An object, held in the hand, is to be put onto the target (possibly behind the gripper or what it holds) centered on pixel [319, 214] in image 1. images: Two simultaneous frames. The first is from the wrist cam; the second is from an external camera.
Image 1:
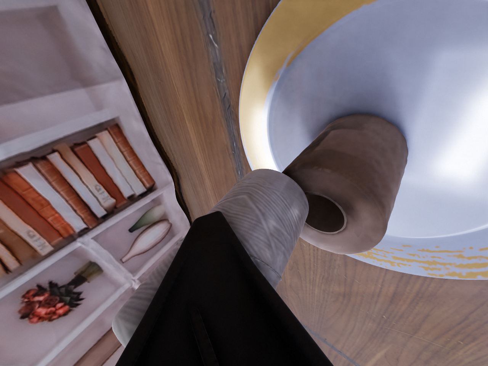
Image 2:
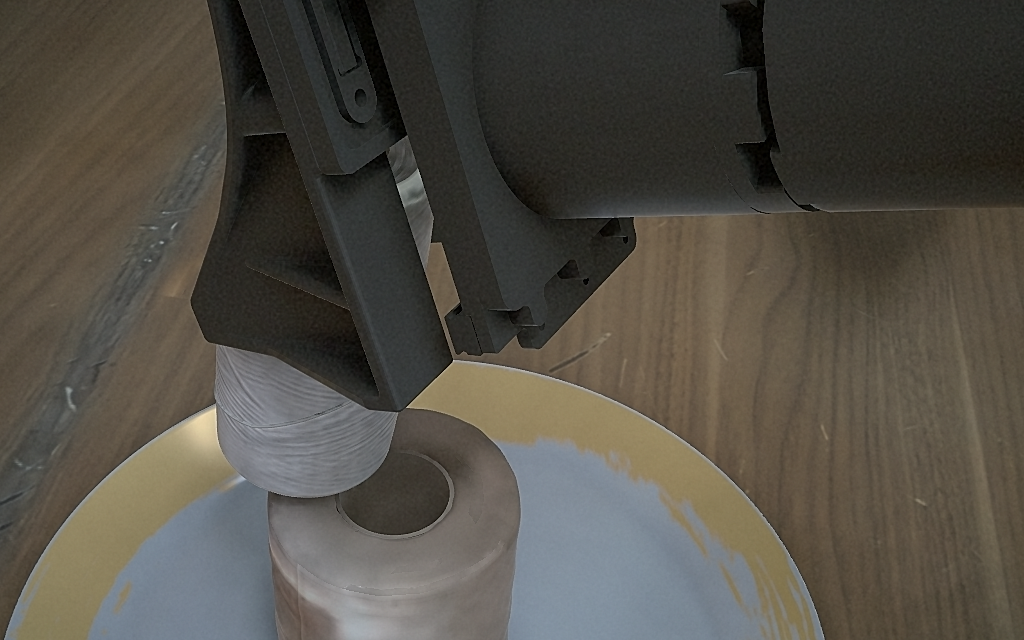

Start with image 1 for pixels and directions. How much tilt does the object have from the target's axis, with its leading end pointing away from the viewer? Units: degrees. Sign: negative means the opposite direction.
3
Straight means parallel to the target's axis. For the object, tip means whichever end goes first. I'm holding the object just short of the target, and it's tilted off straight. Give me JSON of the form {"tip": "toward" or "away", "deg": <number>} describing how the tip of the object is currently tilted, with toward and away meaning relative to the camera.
{"tip": "away", "deg": 3}
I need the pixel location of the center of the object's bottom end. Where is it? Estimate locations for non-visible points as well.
[274, 196]
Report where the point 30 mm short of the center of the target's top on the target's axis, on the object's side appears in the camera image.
[297, 249]
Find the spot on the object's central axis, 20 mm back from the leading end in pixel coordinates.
[260, 216]
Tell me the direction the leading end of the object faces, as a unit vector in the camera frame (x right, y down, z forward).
[0.52, -0.57, 0.64]
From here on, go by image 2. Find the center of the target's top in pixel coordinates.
[396, 490]
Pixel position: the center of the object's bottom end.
[304, 437]
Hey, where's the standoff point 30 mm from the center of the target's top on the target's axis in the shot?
[396, 414]
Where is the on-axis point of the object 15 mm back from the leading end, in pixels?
[308, 400]
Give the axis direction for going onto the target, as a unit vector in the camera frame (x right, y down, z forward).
[-0.06, 0.76, 0.64]
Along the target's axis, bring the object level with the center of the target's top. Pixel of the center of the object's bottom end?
[305, 453]
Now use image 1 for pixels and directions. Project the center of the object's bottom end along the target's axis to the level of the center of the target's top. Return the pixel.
[279, 191]
